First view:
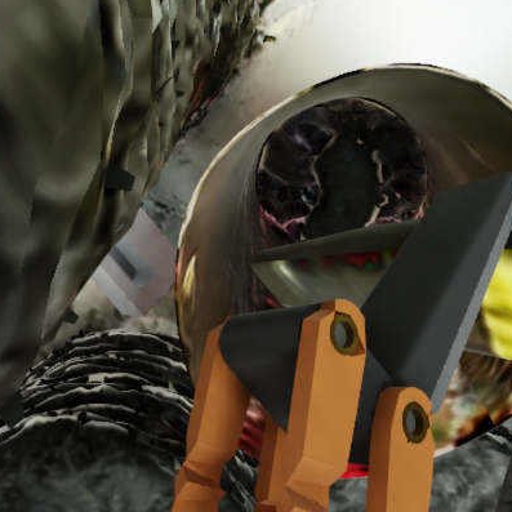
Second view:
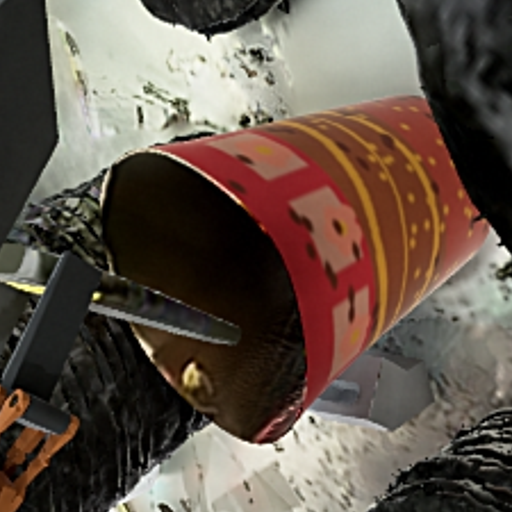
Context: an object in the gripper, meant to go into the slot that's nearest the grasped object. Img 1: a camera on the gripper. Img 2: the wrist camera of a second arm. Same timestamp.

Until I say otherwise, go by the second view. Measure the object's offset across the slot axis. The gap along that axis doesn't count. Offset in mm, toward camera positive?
12.6 mm
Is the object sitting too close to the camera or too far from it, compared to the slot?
Too close
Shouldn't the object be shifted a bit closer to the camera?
No
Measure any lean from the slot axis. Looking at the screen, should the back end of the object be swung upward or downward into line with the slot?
upward
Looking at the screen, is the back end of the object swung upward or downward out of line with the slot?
downward
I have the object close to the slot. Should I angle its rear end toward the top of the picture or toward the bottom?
Top
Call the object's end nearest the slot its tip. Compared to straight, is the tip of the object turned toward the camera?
Yes
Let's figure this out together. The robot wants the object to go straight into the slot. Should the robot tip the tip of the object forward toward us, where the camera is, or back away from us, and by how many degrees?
Back away from us, 2 degrees.
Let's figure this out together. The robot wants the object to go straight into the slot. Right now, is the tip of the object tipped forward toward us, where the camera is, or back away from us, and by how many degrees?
Forward toward us, 2 degrees.
